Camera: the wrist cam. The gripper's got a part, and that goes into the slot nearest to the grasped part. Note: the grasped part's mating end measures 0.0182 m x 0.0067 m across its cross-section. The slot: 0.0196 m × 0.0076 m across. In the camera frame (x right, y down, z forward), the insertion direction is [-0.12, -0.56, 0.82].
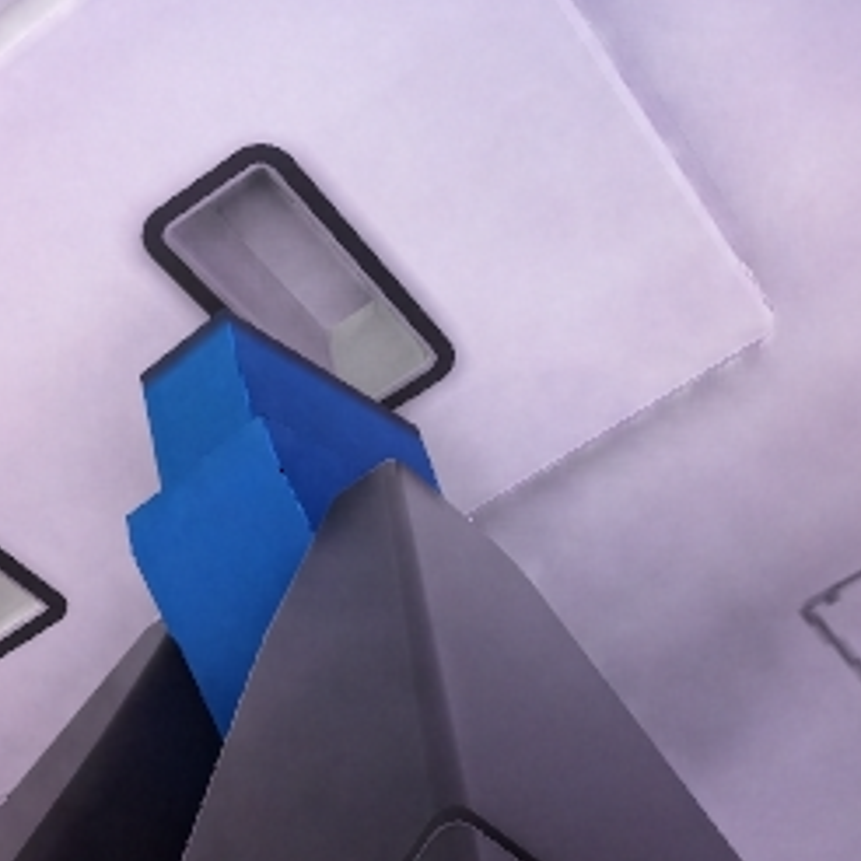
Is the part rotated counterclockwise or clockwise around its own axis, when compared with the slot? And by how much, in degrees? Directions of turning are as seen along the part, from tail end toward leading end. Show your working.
Across its leading end, its midline runs from (246, 433) to (328, 371)
Matched to the slot, that would run from (242, 430) to (332, 374)
So it's rolled about 7° counterclockwise
Final answer: Counterclockwise, 7°
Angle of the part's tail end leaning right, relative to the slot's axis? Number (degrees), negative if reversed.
+5
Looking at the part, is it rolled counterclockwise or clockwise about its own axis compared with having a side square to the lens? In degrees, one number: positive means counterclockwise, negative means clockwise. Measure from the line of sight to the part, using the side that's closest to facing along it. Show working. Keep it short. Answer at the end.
Across its leading end, its midline runs from (246, 433) to (328, 371)
Square to the camera, that would run from (233, 418) to (340, 387)
So it's rolled about 31° counterclockwise
Final answer: +31
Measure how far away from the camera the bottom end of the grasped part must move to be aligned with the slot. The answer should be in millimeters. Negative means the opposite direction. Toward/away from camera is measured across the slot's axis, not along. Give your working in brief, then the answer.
Leading end at (287, 402), slot at (306, 300)
Gap along the axis ≈ 10.0 mm
Pushed straight in, it lands at (272, 310)
Its miss has a component of 3.6 px away from the camera
Scale that way ≈ 12.51 px/mm
Offset = 3.6 / 12.51 = 0.3 mm
Final answer: -0.3
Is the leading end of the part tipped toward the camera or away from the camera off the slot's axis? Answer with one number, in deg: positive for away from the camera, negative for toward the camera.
-13
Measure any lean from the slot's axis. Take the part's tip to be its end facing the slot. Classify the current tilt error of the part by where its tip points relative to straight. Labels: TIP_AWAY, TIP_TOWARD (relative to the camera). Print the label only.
TIP_TOWARD
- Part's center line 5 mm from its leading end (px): (305, 468)
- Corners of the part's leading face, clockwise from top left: (138, 375), (223, 307), (418, 427), (340, 482)
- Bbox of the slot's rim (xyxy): [166, 166, 433, 417]
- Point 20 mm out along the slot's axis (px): (346, 506)
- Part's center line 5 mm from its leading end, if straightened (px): (295, 457)
